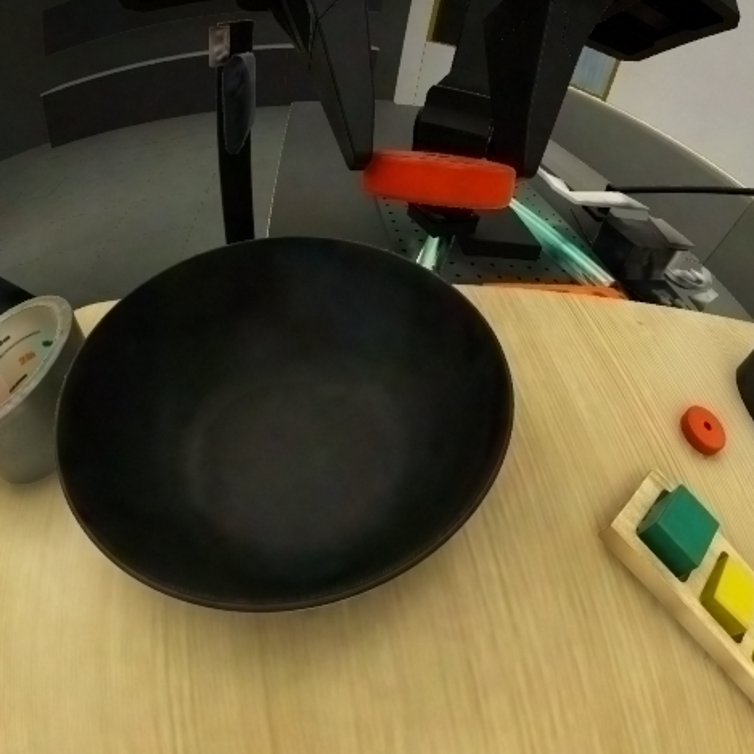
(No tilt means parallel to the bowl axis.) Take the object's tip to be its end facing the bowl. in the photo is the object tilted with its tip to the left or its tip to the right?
right
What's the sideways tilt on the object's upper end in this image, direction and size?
Left, 2°
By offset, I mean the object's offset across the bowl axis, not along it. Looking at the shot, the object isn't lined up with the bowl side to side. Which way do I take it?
Left
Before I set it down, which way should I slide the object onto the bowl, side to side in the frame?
Left
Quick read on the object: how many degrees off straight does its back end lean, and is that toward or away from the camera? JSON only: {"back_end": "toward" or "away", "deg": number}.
{"back_end": "away", "deg": 14}
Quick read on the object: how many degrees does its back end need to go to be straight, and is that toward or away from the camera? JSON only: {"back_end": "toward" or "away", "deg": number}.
{"back_end": "toward", "deg": 14}
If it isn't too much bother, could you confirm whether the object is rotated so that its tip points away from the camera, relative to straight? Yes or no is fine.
No
